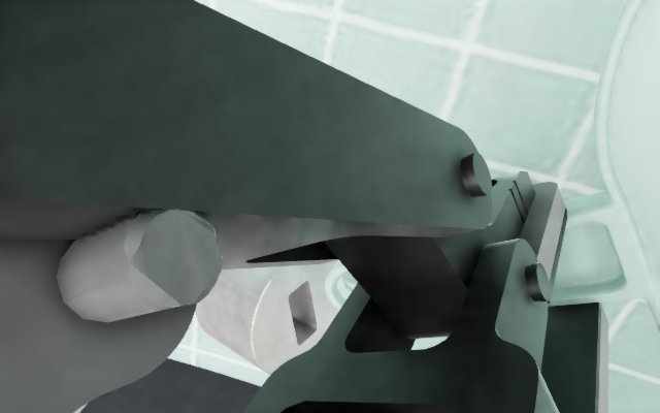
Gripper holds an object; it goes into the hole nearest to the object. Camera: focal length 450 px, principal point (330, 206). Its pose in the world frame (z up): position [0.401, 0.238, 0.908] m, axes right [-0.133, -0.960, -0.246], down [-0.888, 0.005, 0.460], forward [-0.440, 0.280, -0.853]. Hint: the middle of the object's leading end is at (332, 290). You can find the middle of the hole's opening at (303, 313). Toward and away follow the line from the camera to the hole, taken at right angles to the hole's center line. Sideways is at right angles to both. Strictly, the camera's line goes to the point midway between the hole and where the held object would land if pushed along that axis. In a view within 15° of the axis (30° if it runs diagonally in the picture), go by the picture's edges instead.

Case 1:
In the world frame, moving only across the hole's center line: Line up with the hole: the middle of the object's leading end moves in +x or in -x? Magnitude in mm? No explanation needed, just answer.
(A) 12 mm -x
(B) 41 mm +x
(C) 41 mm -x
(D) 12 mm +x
A
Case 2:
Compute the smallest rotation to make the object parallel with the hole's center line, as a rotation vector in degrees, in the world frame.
[-12, -10, -20]
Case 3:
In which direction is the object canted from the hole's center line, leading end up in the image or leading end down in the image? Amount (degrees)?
down, 23.5°
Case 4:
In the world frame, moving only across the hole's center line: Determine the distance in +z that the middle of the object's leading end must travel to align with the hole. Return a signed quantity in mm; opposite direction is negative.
3
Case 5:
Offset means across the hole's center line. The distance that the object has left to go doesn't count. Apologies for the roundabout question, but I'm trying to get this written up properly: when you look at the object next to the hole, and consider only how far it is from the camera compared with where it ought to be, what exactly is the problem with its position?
It's too close to the camera
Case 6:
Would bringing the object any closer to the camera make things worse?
Yes
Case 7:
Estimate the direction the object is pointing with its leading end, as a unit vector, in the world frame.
[-0.38, 0.90, -0.23]
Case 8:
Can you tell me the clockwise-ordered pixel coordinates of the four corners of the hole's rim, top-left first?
(287, 295), (308, 279), (317, 329), (298, 347)
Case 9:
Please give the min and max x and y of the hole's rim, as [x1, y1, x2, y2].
[287, 279, 317, 347]
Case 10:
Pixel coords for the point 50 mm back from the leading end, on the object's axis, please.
(486, 264)
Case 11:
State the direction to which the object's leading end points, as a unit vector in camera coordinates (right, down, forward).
[-0.75, 0.24, 0.61]
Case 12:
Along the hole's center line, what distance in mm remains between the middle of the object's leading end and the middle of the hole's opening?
12 mm
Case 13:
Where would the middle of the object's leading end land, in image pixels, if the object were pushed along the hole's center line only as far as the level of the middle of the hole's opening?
(304, 278)
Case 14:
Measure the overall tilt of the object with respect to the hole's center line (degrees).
25.6°
